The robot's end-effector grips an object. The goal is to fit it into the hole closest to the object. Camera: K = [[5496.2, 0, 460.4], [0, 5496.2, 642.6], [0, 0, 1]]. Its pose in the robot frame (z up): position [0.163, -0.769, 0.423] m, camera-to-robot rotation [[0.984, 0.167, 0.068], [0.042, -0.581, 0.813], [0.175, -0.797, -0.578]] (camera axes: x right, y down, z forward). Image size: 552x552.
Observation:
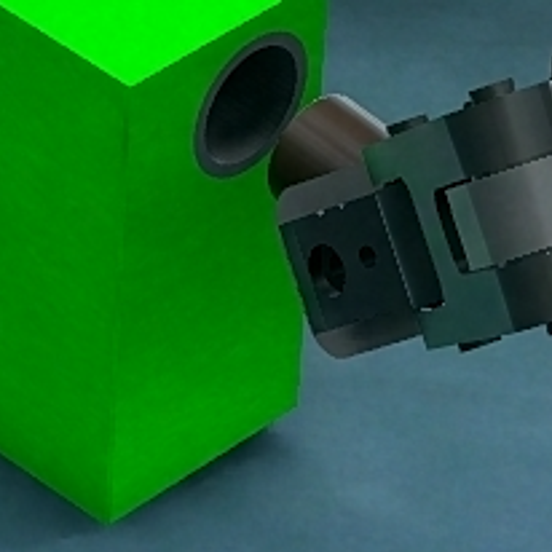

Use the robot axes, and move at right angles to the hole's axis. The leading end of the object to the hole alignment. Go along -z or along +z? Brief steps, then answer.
Move toward the bottom of the picture ≈ -0.6 mm, along [-0.38, -0.46, -0.80]
Move to the far side ≈ -0.7 mm, along [0.51, 0.62, -0.60]
z: -0.6 × -0.8 + -0.7 × -0.6 = 0.9 mm
Answer: +z
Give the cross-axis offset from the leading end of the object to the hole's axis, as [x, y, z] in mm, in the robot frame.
[-0.1, -0.1, 0.9]
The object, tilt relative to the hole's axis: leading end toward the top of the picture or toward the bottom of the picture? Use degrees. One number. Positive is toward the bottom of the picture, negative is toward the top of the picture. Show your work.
Leading end at [313, 149]
10 mm back along its center line: [367, 187]
If it were straight, that would be at [371, 185]
The difference has a component of 4.0 px toward the bottom of the picture
At about 8.06 px/mm, that's 4.0 / 8.06 = 0.5 mm
Its back end leans asin(0.5 / 10) = 3° that way, so its leading end points toward the top of the picture
Answer: -3
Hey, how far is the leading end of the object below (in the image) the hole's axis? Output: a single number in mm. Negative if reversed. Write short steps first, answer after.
Leading end at [313, 149], hole at [251, 105]
Gap along the axis ≈ 10.8 mm
Pushed straight in, it lands at [251, 110]
Its miss has a component of 4.6 px toward the bottom of the picture
Scale that way ≈ 7.95 px/mm
Offset = 4.6 / 7.95 = 0.6 mm
Answer: 0.6
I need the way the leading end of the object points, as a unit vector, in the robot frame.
[-0.73, 0.69, 0.00]
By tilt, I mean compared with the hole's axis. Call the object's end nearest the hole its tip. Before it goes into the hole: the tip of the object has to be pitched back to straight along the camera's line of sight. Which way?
Toward the lens
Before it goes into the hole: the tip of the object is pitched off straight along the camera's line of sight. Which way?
Away from the lens
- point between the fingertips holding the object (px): [414, 240]
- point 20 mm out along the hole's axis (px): [366, 177]
